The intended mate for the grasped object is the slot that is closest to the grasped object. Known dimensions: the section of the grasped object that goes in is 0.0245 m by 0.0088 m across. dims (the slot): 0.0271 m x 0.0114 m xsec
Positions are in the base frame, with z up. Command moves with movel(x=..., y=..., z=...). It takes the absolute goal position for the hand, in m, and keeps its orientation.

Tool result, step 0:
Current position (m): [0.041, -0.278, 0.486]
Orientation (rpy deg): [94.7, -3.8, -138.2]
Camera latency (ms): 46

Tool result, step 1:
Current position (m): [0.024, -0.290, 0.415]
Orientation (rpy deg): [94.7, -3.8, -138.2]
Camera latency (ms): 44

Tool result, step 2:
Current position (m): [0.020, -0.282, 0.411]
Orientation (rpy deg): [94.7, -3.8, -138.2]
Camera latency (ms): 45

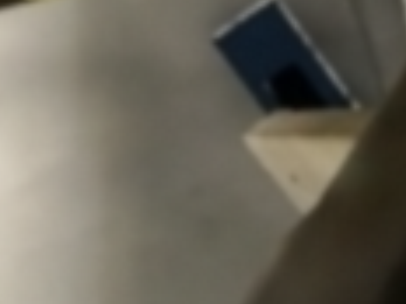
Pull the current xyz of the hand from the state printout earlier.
[0.020, -0.282, 0.411]
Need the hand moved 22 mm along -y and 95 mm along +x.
movel(x=0.115, y=-0.304, z=0.411)
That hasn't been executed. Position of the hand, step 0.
[0.041, -0.278, 0.486]
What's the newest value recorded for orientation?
[94.7, -3.8, -138.2]
